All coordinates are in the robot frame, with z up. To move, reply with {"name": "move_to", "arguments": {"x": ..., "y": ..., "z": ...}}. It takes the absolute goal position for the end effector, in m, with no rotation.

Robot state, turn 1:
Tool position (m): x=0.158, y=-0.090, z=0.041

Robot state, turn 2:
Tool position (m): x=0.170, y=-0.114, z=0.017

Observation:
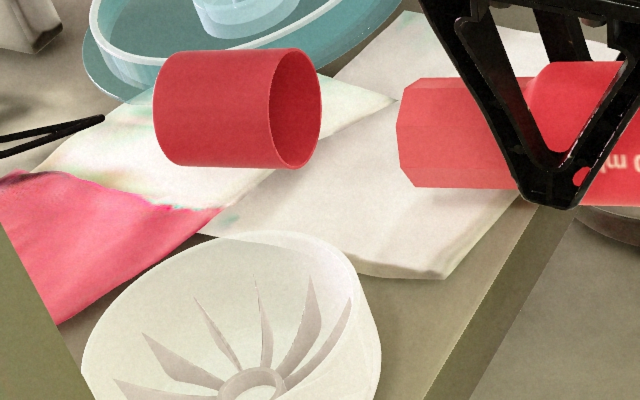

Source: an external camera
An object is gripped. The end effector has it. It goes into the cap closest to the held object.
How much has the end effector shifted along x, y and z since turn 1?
x=0.012, y=-0.024, z=-0.024
